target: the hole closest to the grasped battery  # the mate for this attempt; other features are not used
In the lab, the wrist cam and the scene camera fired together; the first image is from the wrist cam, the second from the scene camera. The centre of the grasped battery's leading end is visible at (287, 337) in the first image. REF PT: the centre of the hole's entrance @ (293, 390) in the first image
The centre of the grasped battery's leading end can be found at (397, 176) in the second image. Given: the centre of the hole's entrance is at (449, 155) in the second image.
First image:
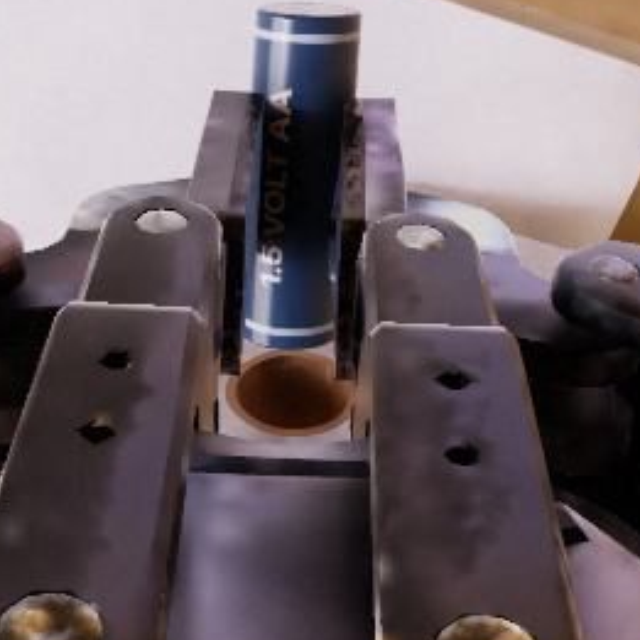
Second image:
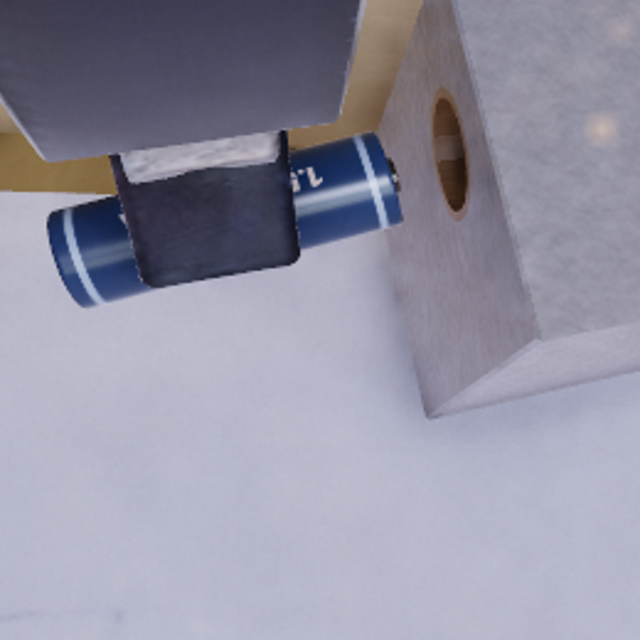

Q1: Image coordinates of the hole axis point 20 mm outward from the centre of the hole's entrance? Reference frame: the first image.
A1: (295, 276)

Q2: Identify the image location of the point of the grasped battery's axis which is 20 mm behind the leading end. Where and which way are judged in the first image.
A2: (294, 206)

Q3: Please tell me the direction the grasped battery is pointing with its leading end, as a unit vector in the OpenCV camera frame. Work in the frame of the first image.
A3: [-0.08, 0.97, 0.25]

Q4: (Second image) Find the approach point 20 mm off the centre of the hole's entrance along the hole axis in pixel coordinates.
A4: (317, 174)

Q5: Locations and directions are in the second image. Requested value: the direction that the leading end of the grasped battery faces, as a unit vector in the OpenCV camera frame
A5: [0.95, -0.27, 0.17]

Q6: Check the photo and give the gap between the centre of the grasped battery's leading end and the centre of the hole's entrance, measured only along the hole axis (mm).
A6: 8.3

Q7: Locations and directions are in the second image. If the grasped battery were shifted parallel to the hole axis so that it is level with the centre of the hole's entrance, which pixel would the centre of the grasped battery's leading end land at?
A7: (450, 168)

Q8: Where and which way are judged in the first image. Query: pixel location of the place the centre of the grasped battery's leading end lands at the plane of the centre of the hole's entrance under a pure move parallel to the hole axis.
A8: (287, 382)

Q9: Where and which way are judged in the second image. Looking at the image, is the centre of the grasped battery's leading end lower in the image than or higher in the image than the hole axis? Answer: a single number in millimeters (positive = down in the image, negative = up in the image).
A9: +2.0

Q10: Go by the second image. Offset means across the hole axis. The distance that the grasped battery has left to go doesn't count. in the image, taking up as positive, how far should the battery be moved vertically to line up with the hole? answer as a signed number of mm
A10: +2.0 mm

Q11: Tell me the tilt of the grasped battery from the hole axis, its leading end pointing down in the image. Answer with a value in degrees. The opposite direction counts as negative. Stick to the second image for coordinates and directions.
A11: -7

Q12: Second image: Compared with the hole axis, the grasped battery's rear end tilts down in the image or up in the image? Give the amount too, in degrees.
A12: 7° down

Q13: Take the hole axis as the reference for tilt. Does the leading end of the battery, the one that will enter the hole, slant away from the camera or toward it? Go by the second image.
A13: toward

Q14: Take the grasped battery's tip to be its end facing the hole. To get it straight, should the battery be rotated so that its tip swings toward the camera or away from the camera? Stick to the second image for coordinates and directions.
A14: Away from the camera
